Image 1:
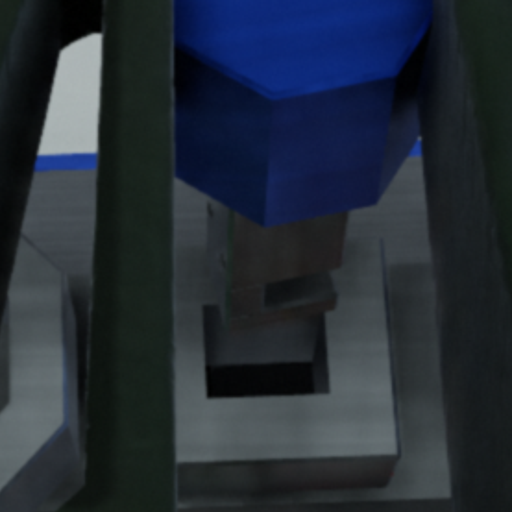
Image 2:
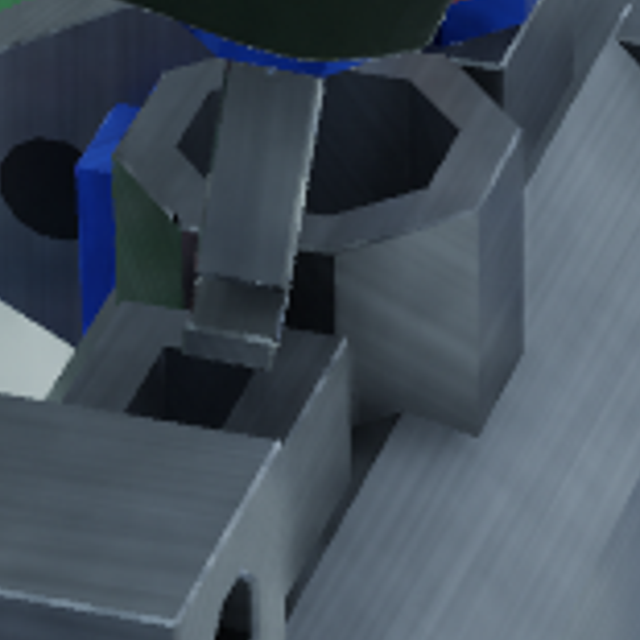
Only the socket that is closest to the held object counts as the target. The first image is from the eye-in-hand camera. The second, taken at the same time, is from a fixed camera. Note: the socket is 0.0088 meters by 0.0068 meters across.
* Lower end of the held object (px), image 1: (271, 282)
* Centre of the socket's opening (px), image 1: (265, 349)
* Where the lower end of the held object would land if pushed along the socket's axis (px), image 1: (269, 303)
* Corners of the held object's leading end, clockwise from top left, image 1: (205, 255), (316, 232), (338, 310), (225, 334)
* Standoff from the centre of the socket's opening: 5.8 mm
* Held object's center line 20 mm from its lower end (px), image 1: (281, 148)
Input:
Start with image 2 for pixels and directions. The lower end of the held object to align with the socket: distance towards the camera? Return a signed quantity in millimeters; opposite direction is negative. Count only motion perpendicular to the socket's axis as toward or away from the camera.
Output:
-1.5
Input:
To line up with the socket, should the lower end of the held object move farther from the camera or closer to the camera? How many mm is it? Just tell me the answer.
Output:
1.5 mm farther
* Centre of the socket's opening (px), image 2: (191, 390)
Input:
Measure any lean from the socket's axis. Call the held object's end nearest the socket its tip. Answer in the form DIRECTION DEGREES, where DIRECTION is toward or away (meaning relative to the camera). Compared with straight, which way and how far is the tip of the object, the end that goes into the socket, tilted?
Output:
away 4
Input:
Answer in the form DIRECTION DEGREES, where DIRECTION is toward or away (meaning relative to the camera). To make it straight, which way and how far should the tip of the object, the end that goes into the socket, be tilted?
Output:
toward 4
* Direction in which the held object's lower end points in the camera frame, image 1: [0.03, 0.56, 0.83]
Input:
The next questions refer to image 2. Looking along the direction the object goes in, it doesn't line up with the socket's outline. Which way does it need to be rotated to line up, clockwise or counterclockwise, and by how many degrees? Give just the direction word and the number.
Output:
clockwise 10
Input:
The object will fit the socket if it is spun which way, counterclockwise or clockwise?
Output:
clockwise
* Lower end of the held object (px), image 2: (233, 328)
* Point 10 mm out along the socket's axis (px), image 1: (268, 314)
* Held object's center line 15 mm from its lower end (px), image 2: (264, 143)
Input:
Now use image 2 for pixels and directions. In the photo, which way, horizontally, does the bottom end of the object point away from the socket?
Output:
Left
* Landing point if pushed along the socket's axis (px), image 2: (235, 402)
